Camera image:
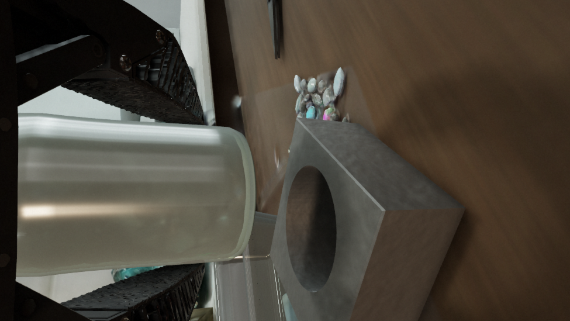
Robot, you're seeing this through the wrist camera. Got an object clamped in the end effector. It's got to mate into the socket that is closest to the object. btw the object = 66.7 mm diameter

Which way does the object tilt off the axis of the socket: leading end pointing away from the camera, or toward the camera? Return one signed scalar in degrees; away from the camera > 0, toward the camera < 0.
1

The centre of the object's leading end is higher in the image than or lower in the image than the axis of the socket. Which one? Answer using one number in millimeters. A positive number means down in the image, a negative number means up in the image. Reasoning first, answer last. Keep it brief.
Leading end at [240, 193], socket at [307, 227]
Gap along the axis ≈ 34.0 mm
Pushed straight in, it lands at [301, 193]
Its miss has a component of 34.5 px up in the image
Scale that way ≈ 1.82 px/mm
Offset = 34.5 / 1.82 = 19.0 mm
Answer: -19.0

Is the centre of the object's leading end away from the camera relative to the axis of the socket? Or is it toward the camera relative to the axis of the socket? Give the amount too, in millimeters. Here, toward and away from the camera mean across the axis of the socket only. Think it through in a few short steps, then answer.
Leading end at [240, 193], socket at [307, 227]
Gap along the axis ≈ 34.0 mm
Pushed straight in, it lands at [301, 193]
Its miss has a component of 5.0 px away from the camera
Scale that way ≈ 0.71 px/mm
Offset = 5.0 / 0.71 = 7.0 mm
Answer: Away, 7.0 mm

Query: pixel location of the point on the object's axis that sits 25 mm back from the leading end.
[187, 193]

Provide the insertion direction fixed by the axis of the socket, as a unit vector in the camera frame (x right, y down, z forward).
[0.86, 0.01, 0.50]

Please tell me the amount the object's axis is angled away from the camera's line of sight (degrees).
75°

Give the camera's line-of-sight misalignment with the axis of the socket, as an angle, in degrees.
67°

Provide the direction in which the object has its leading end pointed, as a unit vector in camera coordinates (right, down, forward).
[0.85, 0.01, 0.53]

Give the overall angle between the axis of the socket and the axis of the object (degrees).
1°
